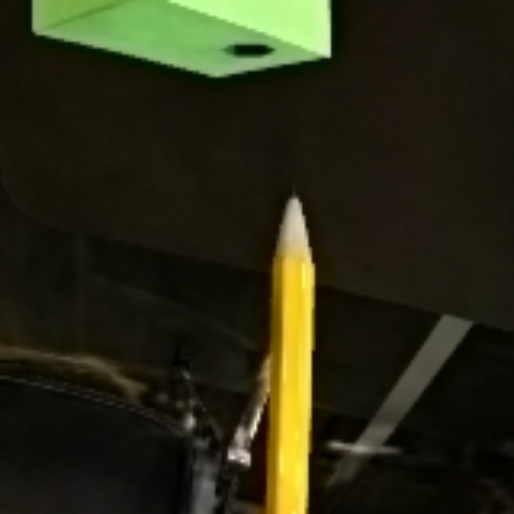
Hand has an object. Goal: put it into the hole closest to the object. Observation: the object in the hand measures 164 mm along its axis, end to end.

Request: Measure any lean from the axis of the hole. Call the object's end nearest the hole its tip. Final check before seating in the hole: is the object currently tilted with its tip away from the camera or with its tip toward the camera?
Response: It is tilted with its tip 5° away from the camera.
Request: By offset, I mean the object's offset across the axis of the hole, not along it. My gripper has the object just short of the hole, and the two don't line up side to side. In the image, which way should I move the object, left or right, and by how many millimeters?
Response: Left, 8 mm
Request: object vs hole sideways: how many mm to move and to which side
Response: 8 mm, left
